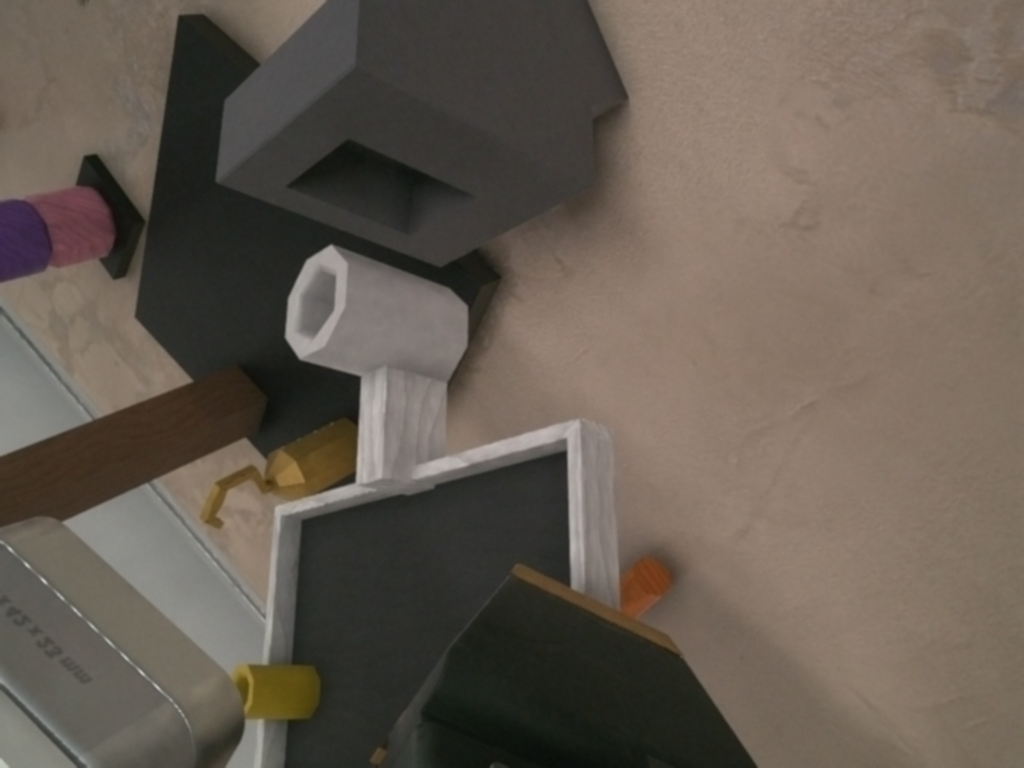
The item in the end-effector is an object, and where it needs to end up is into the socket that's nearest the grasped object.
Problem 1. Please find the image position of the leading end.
[380, 274]
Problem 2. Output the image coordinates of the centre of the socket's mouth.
[382, 191]
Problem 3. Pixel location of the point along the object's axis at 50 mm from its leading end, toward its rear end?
[373, 439]
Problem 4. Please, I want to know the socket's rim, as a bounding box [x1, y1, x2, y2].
[285, 138, 477, 235]
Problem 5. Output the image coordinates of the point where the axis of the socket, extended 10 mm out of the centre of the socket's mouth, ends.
[380, 222]
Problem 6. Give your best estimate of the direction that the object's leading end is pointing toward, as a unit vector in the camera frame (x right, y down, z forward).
[0.00, -0.95, 0.33]
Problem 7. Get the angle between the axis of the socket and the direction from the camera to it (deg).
60°
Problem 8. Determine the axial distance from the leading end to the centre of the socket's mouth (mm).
24.6 mm
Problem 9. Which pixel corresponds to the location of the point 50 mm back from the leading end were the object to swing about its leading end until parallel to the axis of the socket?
[373, 440]
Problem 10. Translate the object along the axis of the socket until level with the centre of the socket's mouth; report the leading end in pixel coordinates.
[384, 199]
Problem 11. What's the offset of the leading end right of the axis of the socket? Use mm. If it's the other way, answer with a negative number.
+0.7
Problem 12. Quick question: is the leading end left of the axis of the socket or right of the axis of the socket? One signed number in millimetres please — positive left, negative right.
-0.7
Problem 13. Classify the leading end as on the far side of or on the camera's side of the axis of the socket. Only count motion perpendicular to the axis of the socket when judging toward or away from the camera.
Far side
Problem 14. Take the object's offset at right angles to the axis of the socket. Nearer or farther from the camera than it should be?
farther
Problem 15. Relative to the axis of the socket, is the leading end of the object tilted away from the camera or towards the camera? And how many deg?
0°
